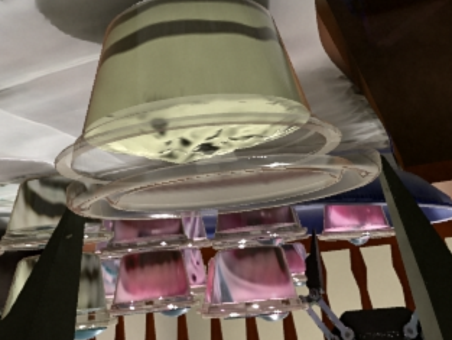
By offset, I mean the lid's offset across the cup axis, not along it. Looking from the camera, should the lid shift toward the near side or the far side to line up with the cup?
Far side
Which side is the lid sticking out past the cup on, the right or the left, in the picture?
right
